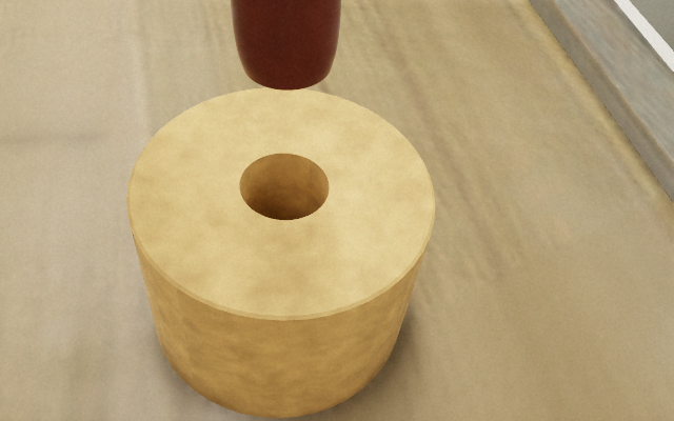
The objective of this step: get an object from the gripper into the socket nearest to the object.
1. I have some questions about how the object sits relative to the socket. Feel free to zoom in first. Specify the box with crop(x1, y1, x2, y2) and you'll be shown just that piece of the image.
crop(170, 0, 520, 350)
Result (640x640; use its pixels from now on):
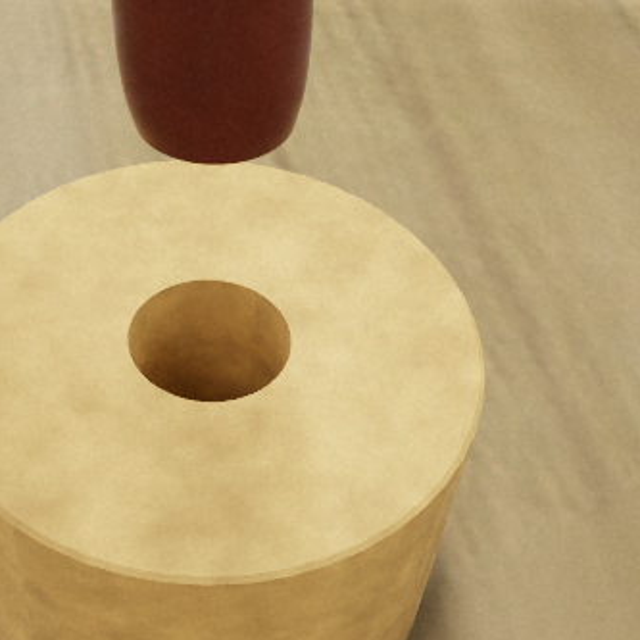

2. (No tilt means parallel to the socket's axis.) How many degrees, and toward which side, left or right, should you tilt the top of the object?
3 degrees, right

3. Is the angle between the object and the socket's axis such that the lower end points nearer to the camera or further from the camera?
Nearer

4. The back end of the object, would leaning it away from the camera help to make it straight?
No

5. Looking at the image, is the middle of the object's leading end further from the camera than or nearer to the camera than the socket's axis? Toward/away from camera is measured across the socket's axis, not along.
Nearer

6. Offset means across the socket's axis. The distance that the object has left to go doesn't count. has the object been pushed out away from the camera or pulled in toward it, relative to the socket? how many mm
pulled in toward the camera, 1.7 mm
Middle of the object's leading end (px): (215,121)
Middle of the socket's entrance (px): (210,338)
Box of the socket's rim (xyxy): [128, 280, 291, 401]
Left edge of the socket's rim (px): (127,334)
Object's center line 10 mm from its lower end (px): (213,31)
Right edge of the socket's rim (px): (291,341)
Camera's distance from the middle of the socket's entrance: 15.0 cm
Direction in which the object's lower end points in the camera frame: [-0.04, 0.70, 0.72]
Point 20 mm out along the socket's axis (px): (214,219)
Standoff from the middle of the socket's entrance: 35.0 mm
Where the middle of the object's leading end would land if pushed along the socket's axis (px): (206,348)
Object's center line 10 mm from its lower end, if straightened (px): (218,36)
